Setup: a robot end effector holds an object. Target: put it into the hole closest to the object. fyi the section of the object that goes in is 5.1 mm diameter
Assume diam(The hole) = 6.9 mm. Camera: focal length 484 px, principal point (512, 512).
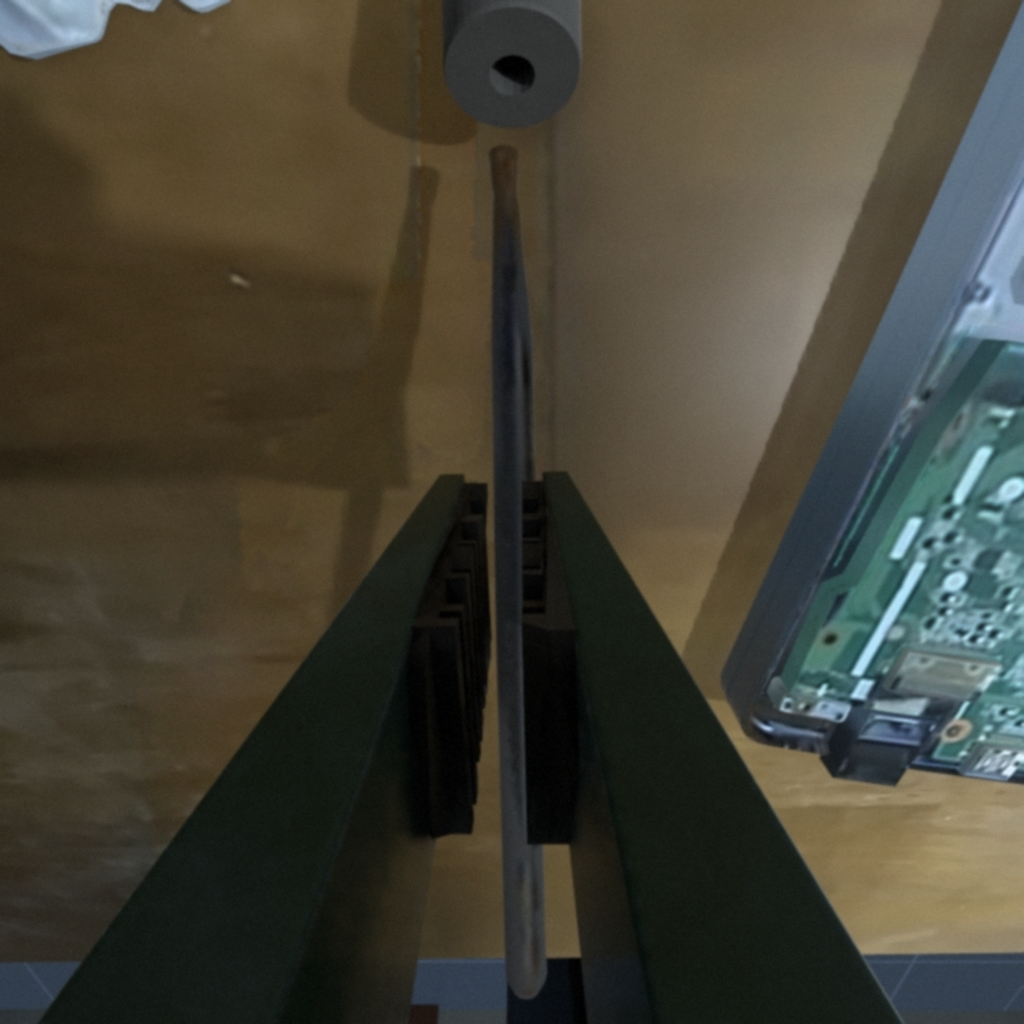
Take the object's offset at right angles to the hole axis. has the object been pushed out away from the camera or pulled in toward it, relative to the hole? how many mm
pushed out away from the camera, 7.8 mm
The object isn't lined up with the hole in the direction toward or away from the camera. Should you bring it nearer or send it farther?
Nearer
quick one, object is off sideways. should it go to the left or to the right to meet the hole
to the right
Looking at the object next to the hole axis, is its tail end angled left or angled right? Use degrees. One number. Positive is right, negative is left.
1
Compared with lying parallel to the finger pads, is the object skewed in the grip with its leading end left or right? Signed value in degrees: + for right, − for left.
0
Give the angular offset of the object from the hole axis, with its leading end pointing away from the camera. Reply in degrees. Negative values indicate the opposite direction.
0
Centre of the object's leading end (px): (503, 155)
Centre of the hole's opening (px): (512, 76)
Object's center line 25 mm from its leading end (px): (507, 305)
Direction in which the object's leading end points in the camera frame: [-0.03, -1.00, -0.02]
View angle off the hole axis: 49°
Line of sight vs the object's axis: 55°
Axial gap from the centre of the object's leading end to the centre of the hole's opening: 6.4 mm
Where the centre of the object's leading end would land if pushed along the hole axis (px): (502, 117)
